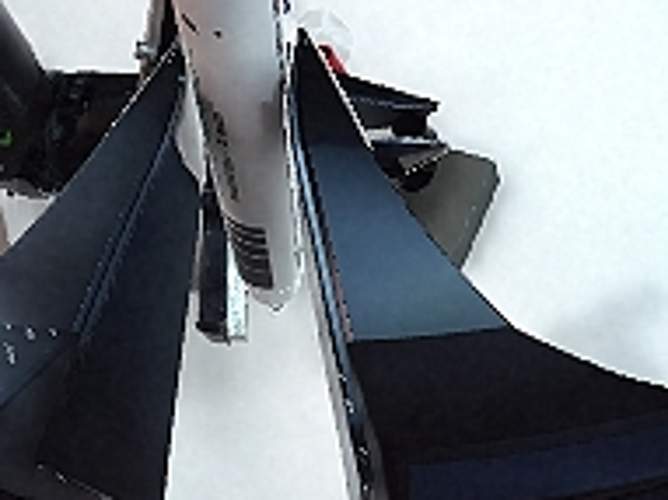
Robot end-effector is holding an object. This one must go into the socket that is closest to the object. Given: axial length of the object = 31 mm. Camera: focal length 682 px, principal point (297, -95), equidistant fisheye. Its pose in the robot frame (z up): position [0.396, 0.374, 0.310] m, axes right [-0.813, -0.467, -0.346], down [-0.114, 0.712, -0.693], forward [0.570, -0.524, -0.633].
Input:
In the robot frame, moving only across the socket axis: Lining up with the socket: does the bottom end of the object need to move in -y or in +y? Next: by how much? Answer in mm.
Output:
+y, 7.3 mm
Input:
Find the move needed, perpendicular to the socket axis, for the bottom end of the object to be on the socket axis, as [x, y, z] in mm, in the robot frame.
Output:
[3.0, 7.3, 0.0]
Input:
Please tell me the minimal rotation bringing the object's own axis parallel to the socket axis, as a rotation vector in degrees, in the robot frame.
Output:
[0, 0, 0]
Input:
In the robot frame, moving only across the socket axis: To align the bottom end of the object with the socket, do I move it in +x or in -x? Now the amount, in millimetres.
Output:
+x, 3.0 mm
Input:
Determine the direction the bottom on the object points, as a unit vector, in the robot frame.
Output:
[0.00, -0.01, -1.00]
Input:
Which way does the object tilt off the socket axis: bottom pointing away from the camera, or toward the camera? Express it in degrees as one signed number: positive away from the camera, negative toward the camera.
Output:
0
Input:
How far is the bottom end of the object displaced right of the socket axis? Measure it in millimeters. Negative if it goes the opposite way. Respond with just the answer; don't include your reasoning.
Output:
+7.5
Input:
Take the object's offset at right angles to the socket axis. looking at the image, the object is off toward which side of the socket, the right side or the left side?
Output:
the right side
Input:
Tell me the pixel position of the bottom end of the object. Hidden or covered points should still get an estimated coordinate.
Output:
(425, 154)
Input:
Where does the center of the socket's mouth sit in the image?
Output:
(416, 172)
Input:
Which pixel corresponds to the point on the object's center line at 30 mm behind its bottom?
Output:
(410, 125)
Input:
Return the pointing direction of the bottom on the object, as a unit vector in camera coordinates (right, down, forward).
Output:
[0.35, 0.69, 0.63]
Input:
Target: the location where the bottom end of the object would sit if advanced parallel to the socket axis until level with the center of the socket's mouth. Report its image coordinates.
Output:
(428, 160)
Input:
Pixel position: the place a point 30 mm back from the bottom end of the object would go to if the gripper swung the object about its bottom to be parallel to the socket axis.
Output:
(411, 125)
